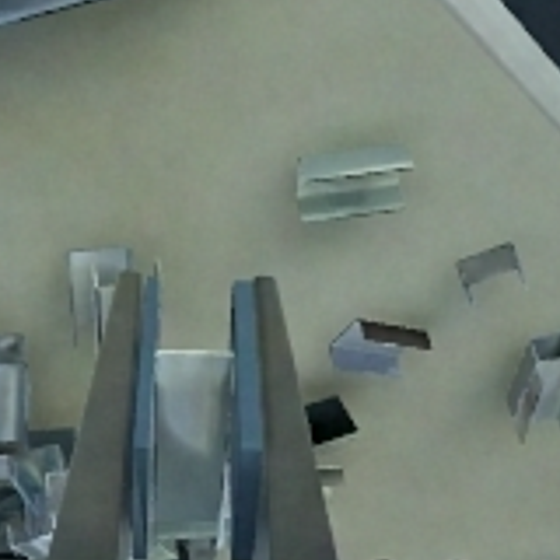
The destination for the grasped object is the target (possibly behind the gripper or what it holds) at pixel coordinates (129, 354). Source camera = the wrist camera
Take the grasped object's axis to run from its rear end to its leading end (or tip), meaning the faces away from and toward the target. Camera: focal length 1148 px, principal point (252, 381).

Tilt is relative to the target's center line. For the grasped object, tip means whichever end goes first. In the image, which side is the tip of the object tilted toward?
Right

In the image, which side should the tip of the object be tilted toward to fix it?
Left

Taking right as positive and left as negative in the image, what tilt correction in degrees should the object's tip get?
-9°

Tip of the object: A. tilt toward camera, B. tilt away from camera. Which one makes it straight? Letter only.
A

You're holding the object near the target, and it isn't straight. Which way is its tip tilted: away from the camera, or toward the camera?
away

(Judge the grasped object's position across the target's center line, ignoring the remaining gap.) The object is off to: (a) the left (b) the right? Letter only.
b

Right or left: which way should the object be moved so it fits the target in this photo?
left

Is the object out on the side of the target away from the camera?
No
